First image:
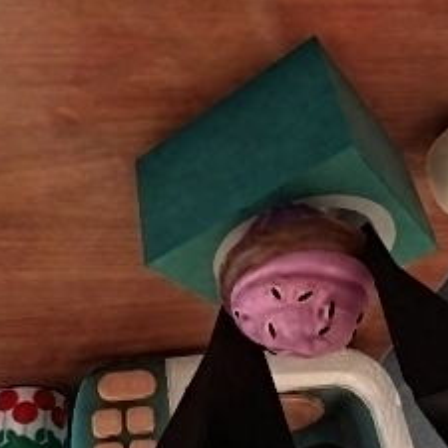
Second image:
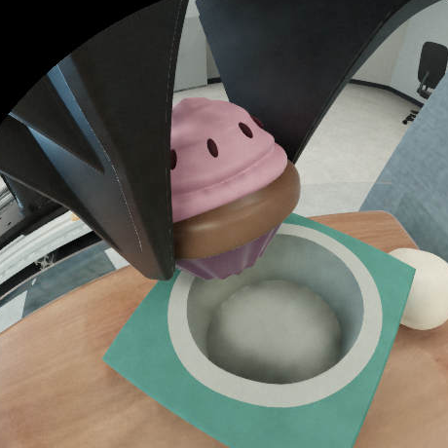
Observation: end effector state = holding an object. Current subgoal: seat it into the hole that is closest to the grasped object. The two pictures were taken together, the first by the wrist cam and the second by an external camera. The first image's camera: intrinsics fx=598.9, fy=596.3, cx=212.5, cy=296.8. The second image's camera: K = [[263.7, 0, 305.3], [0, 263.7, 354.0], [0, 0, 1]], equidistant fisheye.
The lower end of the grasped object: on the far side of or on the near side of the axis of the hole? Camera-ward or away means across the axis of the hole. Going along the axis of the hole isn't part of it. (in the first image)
Near side

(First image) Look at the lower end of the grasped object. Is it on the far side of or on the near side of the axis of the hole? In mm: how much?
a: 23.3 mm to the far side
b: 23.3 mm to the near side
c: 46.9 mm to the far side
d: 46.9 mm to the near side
b

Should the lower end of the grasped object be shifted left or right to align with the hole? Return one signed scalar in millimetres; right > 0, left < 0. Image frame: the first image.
+3.5

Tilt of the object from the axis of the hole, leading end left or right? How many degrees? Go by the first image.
Right, 1.7°

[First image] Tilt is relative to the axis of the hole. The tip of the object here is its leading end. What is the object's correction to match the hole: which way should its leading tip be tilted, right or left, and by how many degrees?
Left, 1.7 degrees

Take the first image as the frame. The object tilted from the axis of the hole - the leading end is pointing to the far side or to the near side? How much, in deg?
Far side, 8.7°

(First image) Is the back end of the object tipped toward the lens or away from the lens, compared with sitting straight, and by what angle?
Toward the lens, 8.7°
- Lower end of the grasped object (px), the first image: (287, 229)
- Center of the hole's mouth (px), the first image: (304, 255)
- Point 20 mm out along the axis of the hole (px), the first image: (315, 299)
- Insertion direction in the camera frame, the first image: [-0.13, -0.85, 0.51]
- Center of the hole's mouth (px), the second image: (275, 295)
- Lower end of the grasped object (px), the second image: (225, 253)
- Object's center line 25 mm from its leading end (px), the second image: (207, 190)
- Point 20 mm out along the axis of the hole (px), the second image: (277, 252)
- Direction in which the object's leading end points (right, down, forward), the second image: [0.00, 0.45, 0.89]
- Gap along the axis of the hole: 2.7 mm
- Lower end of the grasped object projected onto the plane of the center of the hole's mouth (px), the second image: (226, 258)
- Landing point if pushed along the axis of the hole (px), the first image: (285, 223)
